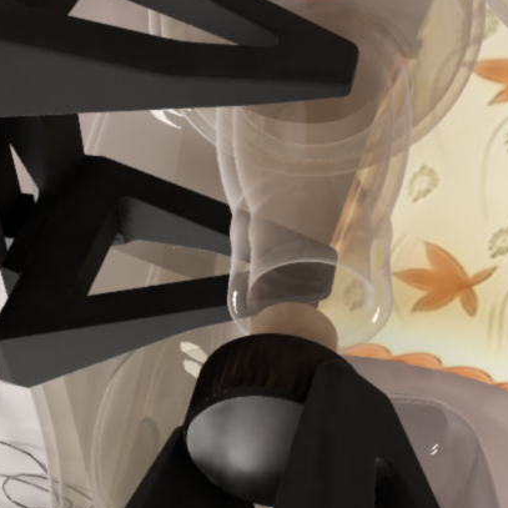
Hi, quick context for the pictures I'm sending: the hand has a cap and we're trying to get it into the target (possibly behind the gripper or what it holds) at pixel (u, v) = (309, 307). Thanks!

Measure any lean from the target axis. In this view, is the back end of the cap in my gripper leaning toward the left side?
Yes
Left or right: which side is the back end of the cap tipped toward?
Left
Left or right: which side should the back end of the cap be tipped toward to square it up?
Right
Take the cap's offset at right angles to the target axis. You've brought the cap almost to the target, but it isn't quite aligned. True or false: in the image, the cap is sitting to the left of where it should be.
True
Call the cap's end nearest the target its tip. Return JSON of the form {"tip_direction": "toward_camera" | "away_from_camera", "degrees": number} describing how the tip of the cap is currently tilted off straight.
{"tip_direction": "away_from_camera", "degrees": 6}
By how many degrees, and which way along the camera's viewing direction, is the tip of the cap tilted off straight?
6° away from the camera
